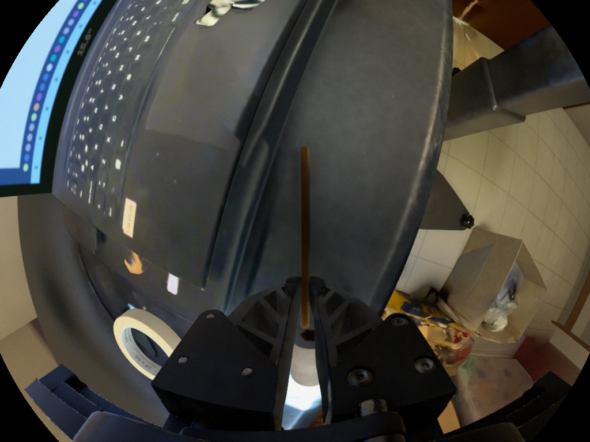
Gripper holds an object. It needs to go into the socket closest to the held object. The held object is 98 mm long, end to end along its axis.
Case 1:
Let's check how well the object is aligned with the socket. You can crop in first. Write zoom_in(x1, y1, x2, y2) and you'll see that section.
zoom_in(260, 280, 360, 380)
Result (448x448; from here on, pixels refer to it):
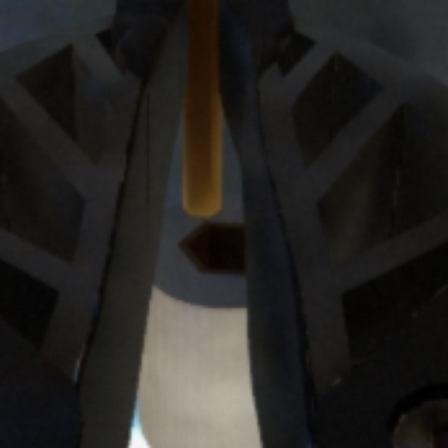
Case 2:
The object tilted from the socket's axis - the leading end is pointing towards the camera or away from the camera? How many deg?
7 degrees towards
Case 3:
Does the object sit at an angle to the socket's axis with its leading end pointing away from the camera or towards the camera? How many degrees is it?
7 degrees towards
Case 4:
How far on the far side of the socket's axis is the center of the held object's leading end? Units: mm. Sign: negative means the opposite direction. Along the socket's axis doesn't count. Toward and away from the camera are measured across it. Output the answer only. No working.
-1.7
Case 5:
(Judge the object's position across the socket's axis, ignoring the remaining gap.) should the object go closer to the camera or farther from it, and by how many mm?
farther from the camera, 1.7 mm
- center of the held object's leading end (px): [202, 208]
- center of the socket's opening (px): [227, 248]
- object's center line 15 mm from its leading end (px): [203, 102]
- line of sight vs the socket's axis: 50 degrees
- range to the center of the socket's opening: 13.7 cm
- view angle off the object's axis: 60 degrees
